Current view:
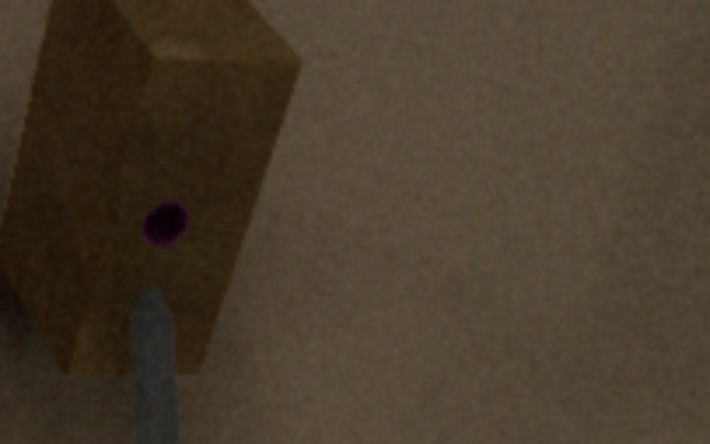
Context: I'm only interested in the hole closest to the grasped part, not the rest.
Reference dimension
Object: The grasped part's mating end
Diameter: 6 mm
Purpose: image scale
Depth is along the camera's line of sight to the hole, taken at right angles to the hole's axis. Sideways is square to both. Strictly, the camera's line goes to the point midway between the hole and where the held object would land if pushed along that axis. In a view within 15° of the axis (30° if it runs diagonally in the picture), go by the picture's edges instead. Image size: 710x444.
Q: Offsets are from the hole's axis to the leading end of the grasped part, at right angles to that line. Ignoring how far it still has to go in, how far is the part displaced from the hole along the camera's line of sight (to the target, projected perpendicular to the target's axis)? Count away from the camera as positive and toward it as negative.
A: +1.3 mm
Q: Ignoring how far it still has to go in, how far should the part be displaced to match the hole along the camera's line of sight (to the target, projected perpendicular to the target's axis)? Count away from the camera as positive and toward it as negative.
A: -1.3 mm
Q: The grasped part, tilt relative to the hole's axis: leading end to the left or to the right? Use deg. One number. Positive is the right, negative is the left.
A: 18
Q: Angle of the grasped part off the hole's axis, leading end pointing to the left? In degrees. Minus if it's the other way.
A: -18
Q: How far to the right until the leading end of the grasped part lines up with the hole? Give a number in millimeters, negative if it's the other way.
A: 7.2
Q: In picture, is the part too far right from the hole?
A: No
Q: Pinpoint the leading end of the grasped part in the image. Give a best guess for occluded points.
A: [150, 291]
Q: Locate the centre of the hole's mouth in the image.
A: [165, 224]
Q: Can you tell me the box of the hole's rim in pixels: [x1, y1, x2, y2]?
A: [143, 203, 187, 244]
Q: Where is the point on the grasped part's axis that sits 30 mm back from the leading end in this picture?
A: [156, 429]
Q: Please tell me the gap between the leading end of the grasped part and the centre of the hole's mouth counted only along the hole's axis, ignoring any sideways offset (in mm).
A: 8.9 mm
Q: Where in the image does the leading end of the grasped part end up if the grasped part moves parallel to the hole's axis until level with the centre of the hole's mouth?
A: [128, 258]
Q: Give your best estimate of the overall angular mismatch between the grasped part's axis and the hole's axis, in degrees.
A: 19°
